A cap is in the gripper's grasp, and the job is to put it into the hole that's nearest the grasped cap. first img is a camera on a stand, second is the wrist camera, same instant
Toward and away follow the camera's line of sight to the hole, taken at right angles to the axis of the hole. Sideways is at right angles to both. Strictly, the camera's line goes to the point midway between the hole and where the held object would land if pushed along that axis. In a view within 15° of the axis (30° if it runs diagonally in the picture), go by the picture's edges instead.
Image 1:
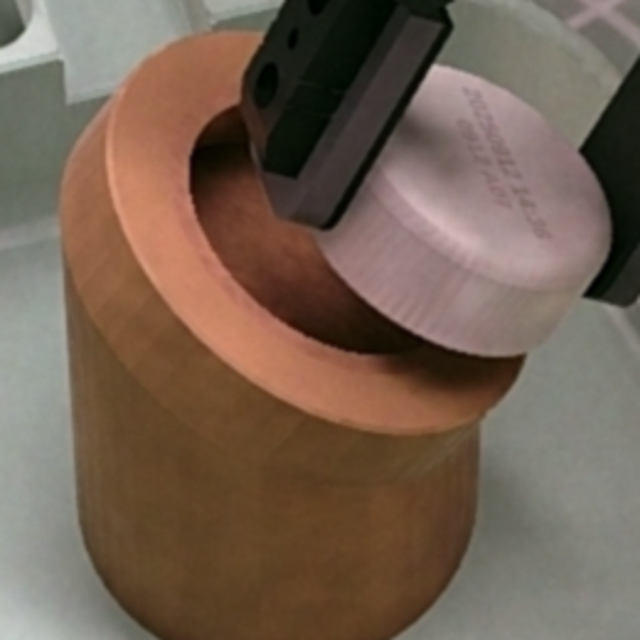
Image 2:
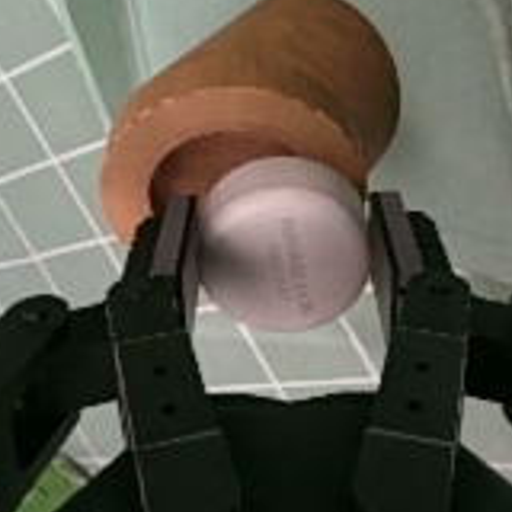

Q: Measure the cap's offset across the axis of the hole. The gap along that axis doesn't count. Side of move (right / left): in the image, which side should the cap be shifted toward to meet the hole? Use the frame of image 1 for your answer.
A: Left

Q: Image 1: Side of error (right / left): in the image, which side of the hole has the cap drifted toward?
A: Right

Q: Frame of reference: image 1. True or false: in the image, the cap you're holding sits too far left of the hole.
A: False

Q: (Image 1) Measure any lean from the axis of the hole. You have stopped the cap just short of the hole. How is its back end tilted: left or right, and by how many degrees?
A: Left, 5.3°

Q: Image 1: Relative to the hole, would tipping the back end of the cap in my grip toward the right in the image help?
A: Yes

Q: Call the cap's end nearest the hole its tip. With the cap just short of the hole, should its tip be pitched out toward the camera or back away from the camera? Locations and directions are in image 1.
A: Back away from the camera
